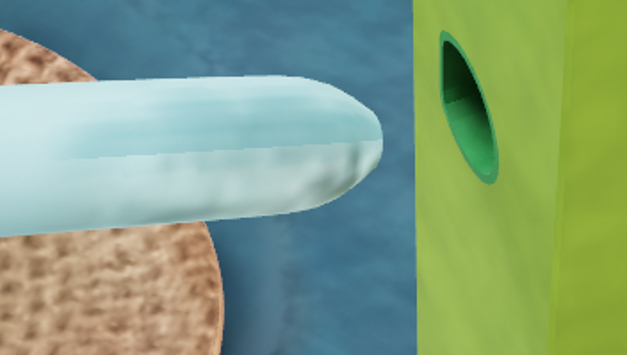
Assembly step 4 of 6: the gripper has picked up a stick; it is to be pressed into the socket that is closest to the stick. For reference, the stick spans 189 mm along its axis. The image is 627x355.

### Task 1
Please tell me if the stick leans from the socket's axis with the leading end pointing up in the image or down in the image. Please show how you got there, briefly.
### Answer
Leading end at (367, 139)
30 mm back along its center line: (112, 154)
If it were straight, that would be at (103, 230)
The difference has a component of 67.5 px up in the image
At about 9.75 px/mm, that's 67.5 / 9.75 = 6.9 mm
Its tail end leans asin(6.9 / 30) = 13° that way, so its leading end points down in the image
So: down

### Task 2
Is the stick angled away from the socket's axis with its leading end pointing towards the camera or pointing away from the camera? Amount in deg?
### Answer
away, 18°

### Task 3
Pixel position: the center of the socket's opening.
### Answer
(464, 107)

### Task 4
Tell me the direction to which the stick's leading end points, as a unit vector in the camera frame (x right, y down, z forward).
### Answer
[0.85, -0.08, 0.52]

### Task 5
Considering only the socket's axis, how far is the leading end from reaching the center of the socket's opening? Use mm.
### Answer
11.4 mm

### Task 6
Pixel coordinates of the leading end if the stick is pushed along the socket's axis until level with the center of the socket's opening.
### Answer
(463, 106)
